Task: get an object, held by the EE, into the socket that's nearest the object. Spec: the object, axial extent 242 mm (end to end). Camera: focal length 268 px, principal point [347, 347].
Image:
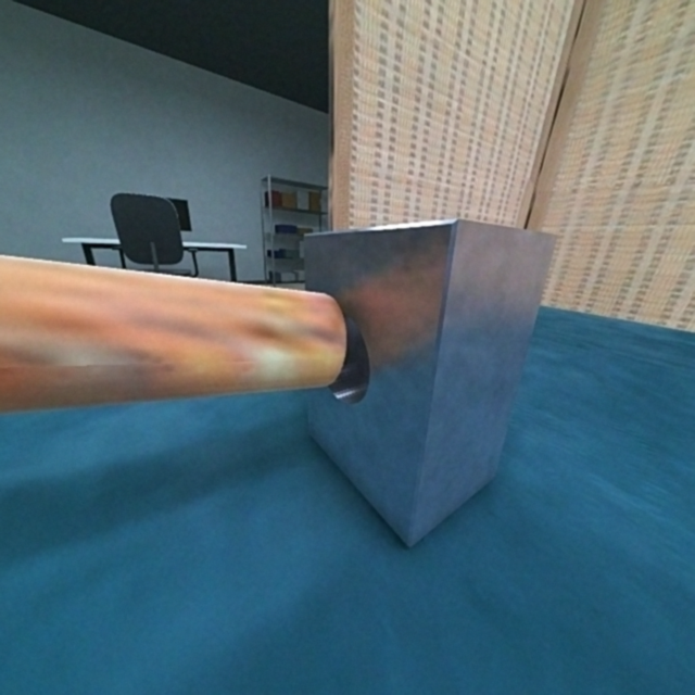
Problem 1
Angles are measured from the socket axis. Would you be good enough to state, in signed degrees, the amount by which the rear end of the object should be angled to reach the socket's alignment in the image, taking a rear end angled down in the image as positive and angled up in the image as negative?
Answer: +10°
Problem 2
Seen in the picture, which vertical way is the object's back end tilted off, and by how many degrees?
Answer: Up, 10°
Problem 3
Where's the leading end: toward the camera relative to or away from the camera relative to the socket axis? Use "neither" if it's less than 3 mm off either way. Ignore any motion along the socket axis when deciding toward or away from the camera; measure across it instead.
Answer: neither
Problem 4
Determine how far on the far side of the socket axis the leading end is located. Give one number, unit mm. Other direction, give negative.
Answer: -0.7
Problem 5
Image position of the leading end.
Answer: [324, 340]
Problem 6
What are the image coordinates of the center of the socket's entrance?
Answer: [339, 358]
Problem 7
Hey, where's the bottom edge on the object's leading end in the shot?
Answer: [326, 387]
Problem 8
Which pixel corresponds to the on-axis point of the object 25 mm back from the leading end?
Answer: [228, 339]
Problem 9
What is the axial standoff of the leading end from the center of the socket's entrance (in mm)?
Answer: 4.3
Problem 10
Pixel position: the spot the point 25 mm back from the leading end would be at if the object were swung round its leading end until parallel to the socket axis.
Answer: [230, 357]
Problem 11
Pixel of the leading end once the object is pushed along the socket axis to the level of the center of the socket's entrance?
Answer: [336, 338]
